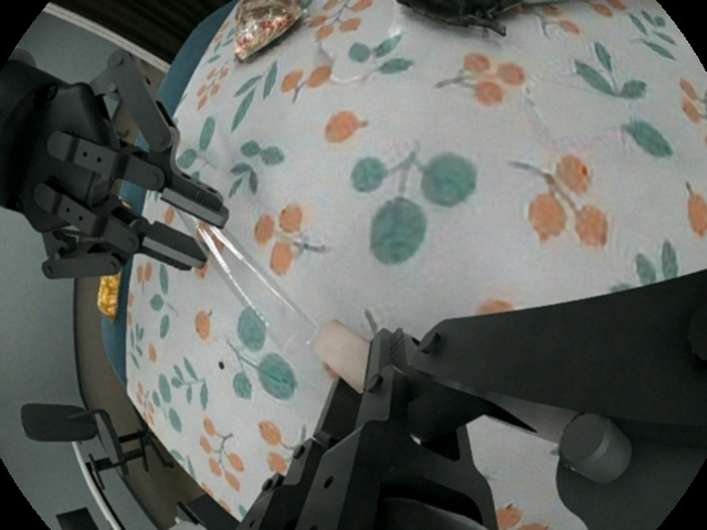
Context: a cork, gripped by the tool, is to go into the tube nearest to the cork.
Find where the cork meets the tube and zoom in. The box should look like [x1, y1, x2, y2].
[250, 230, 400, 380]
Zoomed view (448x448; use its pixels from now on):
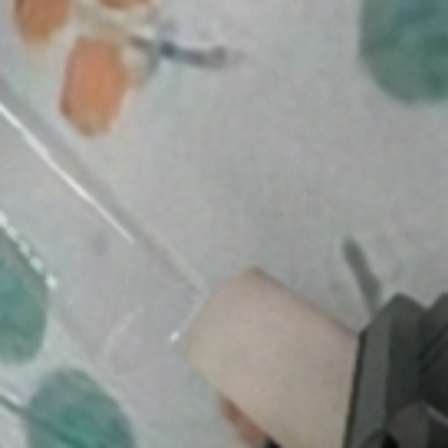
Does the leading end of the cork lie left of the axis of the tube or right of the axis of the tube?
right
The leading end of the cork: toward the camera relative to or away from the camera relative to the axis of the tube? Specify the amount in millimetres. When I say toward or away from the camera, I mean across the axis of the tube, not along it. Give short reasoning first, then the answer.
Leading end at (221, 311), tube at (155, 330)
Gap along the axis ≈ 4.6 mm
Pushed straight in, it lands at (198, 289)
Its miss has a component of 0.1 px toward the camera
Scale that way ≈ 2.43 px/mm
Offset = 0.1 / 2.43 = 0.0 mm
Final answer: 0.0 mm
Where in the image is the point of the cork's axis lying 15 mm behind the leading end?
(305, 378)
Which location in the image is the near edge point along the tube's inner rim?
(138, 315)
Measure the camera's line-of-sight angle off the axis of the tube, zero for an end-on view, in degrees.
70
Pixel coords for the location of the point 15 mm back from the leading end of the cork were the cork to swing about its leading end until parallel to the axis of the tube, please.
(298, 386)
